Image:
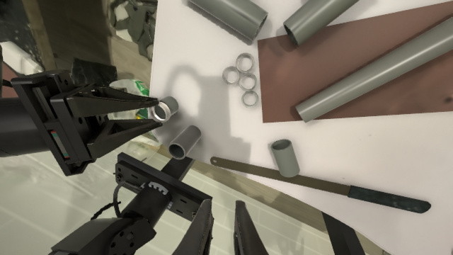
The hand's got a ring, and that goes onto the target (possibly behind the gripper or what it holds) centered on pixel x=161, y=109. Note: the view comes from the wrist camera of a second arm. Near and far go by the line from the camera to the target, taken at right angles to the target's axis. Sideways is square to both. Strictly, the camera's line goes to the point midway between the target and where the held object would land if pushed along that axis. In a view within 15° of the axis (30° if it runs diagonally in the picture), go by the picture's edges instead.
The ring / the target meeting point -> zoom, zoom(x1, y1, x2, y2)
zoom(110, 70, 210, 170)
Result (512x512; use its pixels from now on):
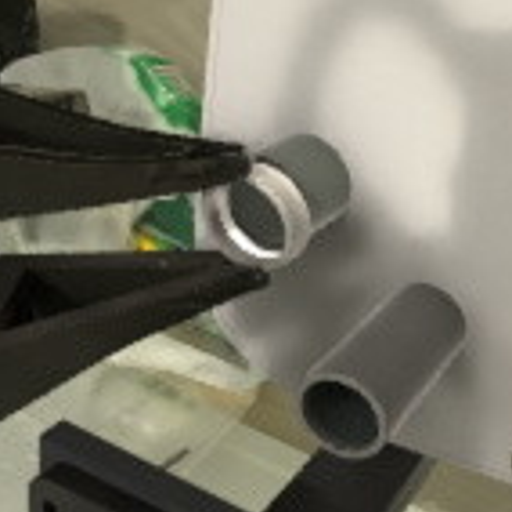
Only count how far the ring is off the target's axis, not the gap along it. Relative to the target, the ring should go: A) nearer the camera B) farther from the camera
B
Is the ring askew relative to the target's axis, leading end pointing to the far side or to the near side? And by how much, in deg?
0.8° to the near side
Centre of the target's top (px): (264, 203)
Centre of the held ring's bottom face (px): (266, 212)
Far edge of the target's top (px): (232, 222)
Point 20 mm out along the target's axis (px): (214, 232)
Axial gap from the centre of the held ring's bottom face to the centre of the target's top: 0.62 cm
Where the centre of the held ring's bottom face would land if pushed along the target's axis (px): (280, 203)
